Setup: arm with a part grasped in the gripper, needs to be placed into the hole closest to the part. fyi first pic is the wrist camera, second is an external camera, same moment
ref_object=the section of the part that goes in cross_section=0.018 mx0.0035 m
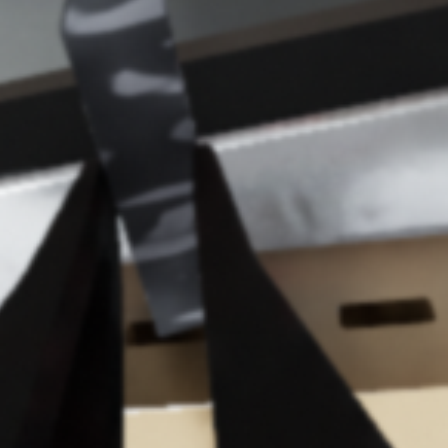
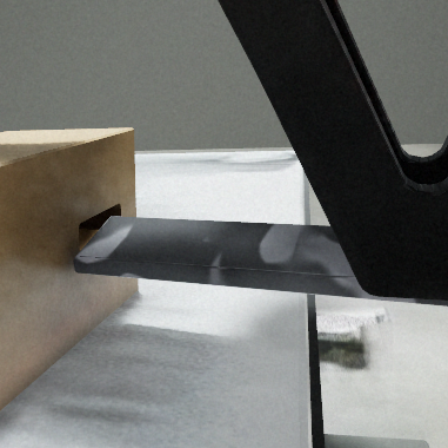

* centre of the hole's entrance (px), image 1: (170, 331)
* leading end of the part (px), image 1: (195, 320)
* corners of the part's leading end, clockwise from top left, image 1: (155, 324), (232, 303), (236, 316), (158, 339)
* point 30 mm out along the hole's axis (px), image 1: (147, 253)
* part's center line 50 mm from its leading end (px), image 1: (157, 179)
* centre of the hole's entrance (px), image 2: (101, 227)
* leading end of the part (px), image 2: (93, 242)
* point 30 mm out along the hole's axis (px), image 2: (269, 237)
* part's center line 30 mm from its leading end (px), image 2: (268, 254)
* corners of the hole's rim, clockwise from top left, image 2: (78, 224), (120, 202), (121, 230), (79, 256)
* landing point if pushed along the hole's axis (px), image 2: (89, 242)
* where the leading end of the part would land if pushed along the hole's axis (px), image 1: (196, 322)
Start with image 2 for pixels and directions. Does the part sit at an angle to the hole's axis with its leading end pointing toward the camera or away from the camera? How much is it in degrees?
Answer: toward, 1°
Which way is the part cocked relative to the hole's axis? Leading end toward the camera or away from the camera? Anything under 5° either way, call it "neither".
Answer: neither
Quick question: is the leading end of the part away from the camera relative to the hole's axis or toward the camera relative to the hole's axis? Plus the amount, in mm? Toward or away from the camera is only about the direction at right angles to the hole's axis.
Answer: toward, 5.4 mm
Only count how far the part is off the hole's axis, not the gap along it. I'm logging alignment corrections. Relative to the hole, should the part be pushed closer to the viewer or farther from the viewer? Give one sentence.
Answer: It should be pushed farther from the viewer.
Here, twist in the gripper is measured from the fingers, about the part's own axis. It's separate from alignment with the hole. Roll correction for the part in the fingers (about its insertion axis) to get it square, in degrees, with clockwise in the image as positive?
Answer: 11°
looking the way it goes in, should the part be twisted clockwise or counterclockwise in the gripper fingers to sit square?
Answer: clockwise
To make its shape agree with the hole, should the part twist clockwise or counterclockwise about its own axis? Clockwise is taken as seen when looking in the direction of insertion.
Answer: clockwise
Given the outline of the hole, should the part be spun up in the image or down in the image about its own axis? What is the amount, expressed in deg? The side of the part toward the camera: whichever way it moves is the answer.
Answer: up, 11°
